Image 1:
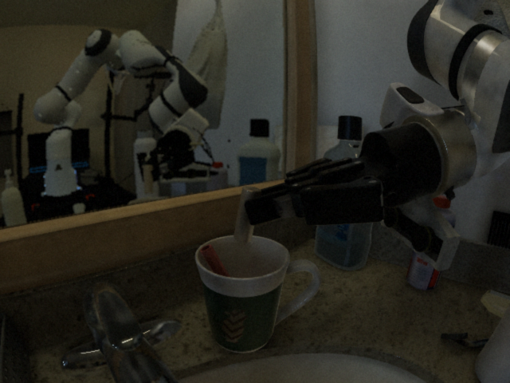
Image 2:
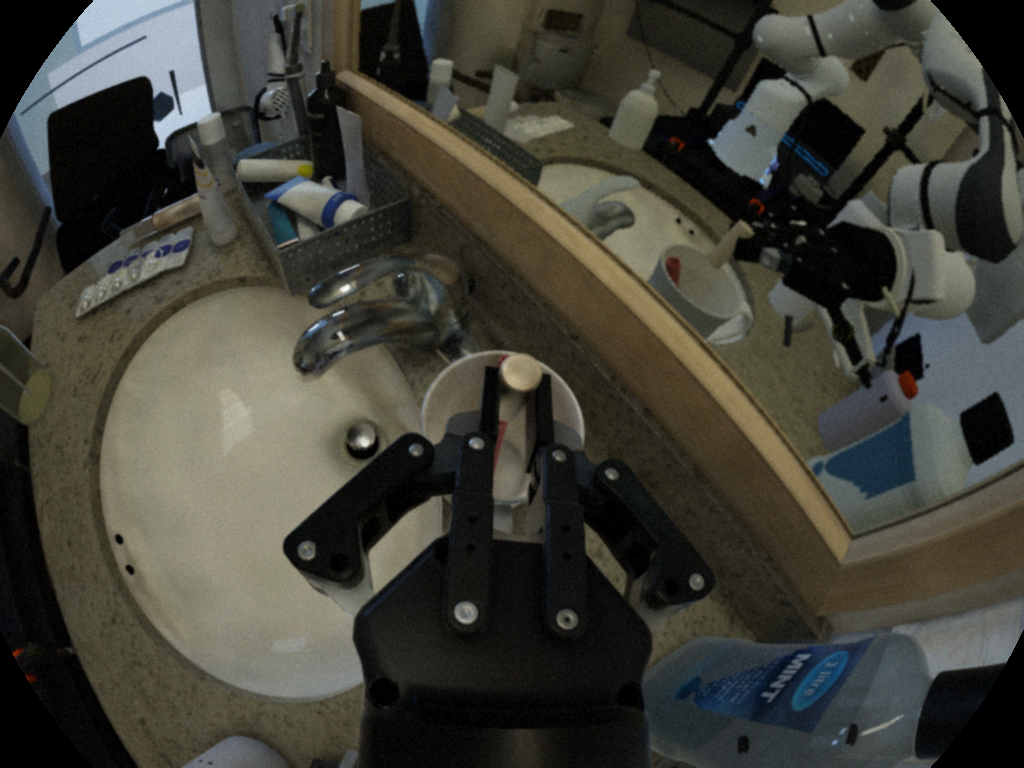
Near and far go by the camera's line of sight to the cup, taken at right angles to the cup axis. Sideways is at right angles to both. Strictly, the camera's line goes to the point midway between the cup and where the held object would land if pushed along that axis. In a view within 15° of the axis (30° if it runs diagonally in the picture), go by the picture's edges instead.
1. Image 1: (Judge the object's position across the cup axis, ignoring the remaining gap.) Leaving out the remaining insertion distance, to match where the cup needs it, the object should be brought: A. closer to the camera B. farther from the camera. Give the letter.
B

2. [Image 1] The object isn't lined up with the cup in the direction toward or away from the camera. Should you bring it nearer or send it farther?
Farther

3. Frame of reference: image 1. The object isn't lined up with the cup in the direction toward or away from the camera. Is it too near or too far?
Too near

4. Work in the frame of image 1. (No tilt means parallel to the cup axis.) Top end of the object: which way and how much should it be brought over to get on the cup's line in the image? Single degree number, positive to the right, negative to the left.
-9°

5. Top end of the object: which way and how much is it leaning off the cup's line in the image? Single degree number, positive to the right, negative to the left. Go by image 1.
9°

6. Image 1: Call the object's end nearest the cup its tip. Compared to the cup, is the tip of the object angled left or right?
Left.

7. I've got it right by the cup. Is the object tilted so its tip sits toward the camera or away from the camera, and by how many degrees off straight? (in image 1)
Tip away from the camera, 3°
